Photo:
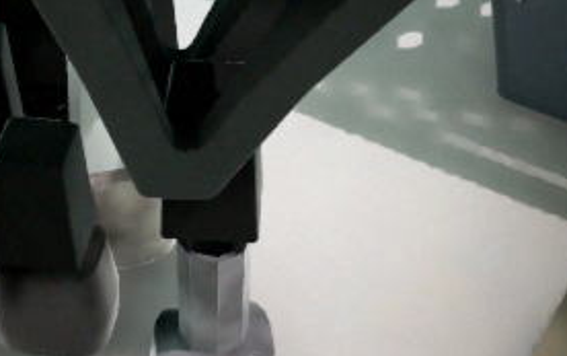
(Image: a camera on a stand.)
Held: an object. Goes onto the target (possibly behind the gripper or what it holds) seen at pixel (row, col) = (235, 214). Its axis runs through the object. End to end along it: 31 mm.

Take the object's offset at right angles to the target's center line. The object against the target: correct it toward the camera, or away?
toward the camera

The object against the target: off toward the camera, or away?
away

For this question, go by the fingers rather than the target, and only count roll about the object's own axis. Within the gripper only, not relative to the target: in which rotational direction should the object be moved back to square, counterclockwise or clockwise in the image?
Counterclockwise

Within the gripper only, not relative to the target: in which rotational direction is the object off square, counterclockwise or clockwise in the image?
Clockwise
